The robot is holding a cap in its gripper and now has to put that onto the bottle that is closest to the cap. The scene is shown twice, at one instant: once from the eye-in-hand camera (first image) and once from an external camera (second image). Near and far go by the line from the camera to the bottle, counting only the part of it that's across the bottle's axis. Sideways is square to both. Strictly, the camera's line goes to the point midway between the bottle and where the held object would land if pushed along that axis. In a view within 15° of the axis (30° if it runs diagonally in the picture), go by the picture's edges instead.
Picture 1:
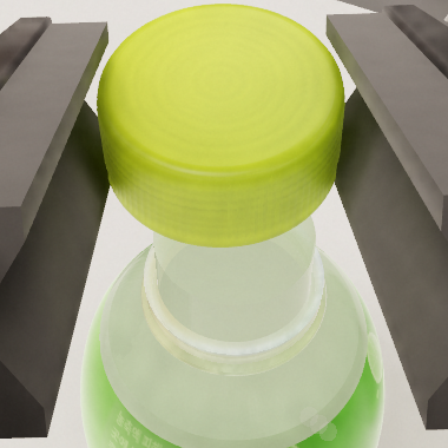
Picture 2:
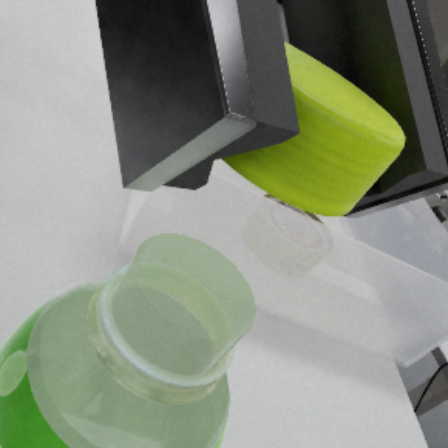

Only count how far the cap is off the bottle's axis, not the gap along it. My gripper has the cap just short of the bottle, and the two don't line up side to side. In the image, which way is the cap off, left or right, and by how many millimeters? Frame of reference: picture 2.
Left, 2.8 mm
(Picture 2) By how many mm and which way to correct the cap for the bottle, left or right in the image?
2.8 mm right
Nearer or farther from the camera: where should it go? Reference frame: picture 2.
nearer
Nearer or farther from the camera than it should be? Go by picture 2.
farther
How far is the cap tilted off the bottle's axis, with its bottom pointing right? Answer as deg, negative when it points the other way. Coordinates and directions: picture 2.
0.0
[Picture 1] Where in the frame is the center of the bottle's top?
(234, 234)
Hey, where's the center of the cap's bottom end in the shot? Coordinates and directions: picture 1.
(221, 150)
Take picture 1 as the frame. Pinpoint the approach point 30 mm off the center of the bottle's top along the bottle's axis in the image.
(236, 102)
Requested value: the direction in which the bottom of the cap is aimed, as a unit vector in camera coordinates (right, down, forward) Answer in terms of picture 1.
[0.04, 0.61, 0.79]
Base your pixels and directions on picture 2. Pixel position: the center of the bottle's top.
(197, 282)
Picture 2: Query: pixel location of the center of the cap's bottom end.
(272, 152)
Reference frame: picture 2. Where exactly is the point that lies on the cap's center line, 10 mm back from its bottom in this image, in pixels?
(310, 97)
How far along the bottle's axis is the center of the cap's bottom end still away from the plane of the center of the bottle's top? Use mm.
26.7 mm
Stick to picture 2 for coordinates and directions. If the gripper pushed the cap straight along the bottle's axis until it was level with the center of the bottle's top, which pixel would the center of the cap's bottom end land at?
(195, 261)
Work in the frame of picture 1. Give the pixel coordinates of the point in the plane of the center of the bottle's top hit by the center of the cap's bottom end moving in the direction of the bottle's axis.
(221, 263)
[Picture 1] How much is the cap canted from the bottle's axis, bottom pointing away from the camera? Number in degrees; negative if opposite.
0.7
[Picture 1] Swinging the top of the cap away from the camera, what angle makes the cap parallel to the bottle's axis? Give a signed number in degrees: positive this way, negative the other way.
0.7
